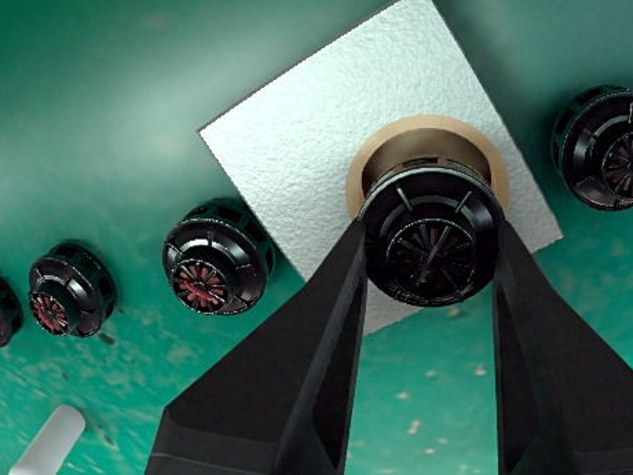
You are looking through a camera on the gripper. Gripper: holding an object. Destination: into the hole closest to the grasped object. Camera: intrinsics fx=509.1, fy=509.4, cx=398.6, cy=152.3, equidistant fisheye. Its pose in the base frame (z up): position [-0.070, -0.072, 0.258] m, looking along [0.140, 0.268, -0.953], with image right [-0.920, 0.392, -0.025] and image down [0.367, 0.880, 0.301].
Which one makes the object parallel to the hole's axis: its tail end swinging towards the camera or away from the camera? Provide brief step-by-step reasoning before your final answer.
Leading end at x=430, y=221
30 mm back along its center line: x=432, y=268
If it were straight, that would be at x=434, y=278
The difference has a component of 9.9 px towards the camera
At about 3.8 px/mm, that's 9.9 / 3.8 = 2.6 mm
Its tail end leans asin(2.6 / 30) = 5° that way, so its leading end points away from the camera
So: away
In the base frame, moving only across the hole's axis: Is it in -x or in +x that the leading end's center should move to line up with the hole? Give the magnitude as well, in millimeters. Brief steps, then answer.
Move right ≈ -0.3 mm, along [-0.95, 0.31, 0.00]
Move away from the camera ≈ -6.1 mm, along [0.31, 0.95, 0.00]
x: -0.3 × -0.95 + -6.1 × 0.31 = -1.6 mm
So: -x, 1.6 mm
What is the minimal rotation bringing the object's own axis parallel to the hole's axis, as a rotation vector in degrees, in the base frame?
[-5, 1, 0]
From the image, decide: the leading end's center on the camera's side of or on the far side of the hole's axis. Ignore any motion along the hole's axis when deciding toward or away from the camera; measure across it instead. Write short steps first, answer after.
Leading end at x=430, y=221, hole at x=427, y=195
Gap along the axis ≈ 4.6 mm
Pushed straight in, it lands at x=430, y=215
Its miss has a component of 19.8 px away from the camera
Scale that way ≈ 3.23 px/mm
Offset = 19.8 / 3.23 = 6.1 mm
So: far side
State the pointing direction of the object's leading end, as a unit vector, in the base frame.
[0.01, 0.09, -1.00]
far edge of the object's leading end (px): x=434, y=283
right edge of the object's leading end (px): x=499, y=216
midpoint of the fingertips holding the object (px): x=431, y=235
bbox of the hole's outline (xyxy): [358, 127, 496, 256]
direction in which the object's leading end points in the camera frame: [0.05, -0.22, 0.97]
